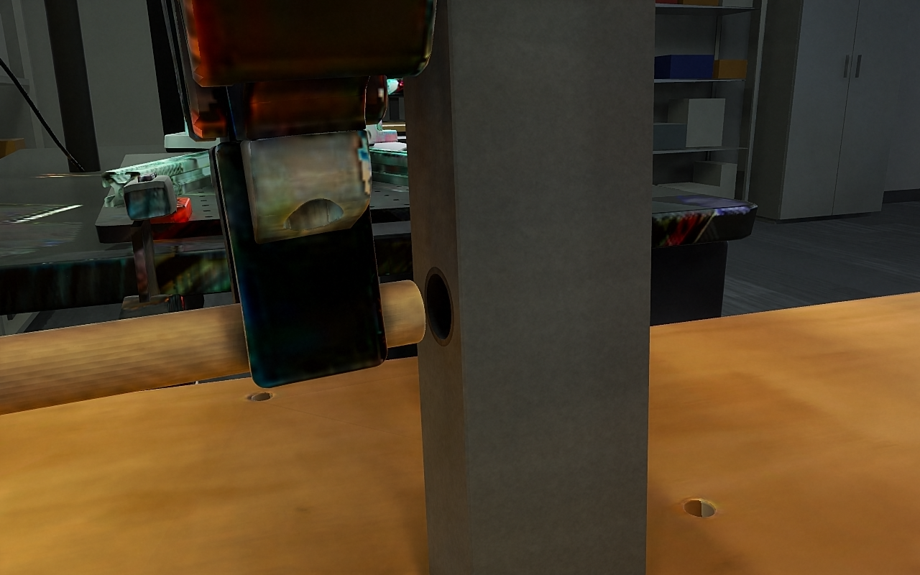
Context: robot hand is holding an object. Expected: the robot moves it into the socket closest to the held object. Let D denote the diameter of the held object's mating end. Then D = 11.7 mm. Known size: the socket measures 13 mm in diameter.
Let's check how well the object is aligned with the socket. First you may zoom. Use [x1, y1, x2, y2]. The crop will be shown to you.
[370, 250, 500, 380]
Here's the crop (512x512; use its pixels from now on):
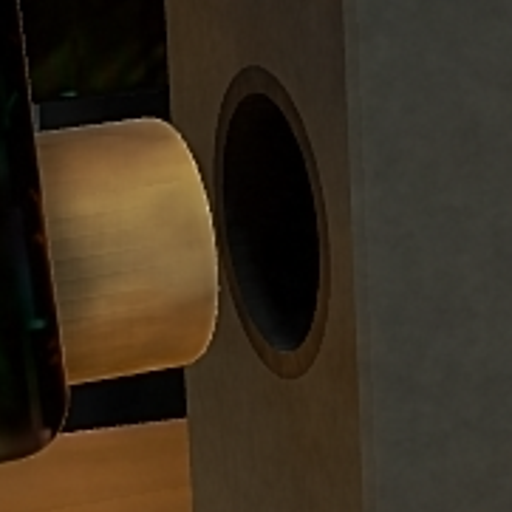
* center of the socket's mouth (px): [268, 222]
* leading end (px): [181, 238]
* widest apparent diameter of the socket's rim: 262 px
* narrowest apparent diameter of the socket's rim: 91 px
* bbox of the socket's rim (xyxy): [222, 92, 319, 352]
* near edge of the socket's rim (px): [316, 216]
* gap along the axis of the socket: 7 mm
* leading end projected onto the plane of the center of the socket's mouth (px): [315, 220]
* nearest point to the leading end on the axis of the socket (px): [139, 240]
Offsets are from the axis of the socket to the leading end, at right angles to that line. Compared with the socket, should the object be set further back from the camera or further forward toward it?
Further back
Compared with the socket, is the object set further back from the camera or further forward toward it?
Further forward
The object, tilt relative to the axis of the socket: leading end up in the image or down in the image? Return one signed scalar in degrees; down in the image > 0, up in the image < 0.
-1
